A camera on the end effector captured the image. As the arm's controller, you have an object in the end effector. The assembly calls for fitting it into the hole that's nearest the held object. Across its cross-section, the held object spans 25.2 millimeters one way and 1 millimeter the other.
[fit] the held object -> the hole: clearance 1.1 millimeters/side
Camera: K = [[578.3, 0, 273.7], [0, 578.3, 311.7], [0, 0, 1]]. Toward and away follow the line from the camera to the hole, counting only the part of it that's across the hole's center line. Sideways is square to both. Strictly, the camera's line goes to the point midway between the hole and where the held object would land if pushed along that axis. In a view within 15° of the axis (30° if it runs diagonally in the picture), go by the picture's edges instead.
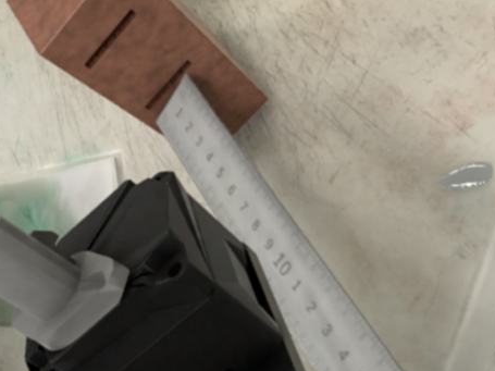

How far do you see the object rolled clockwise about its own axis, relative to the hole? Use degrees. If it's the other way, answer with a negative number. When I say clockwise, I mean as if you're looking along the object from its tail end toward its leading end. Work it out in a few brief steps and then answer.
Across its leading end, its midline runs from (156, 122) to (186, 73)
Matched to the hole, that would run from (151, 119) to (191, 76)
So it's rolled about 12° counterclockwise
Answer: -12
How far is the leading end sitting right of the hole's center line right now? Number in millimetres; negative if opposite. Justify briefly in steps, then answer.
Leading end at (171, 98), hole at (168, 85)
Gap along the axis ≈ 6.8 mm
Pushed straight in, it lands at (164, 88)
Its miss has a component of 5.4 px left
Scale that way ≈ 2.32 px/mm
Offset = 5.4 / 2.32 = 2.3 mm
Answer: -2.3
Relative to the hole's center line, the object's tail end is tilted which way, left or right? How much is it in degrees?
left, 1°
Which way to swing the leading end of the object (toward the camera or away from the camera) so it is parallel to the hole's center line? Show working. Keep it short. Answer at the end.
If it were straight, the object would be seen about 45° from end-on
It's seen about 40° from end-on
Its tail end leans 45 - 40 = 5° toward the camera, so its leading end points away from the camera
Answer: toward
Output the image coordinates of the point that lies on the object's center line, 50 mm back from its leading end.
(221, 172)
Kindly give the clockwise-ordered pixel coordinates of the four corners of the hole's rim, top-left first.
(187, 59), (192, 63), (149, 110), (144, 106)
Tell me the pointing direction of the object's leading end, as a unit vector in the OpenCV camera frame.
[-0.47, -0.75, 0.47]
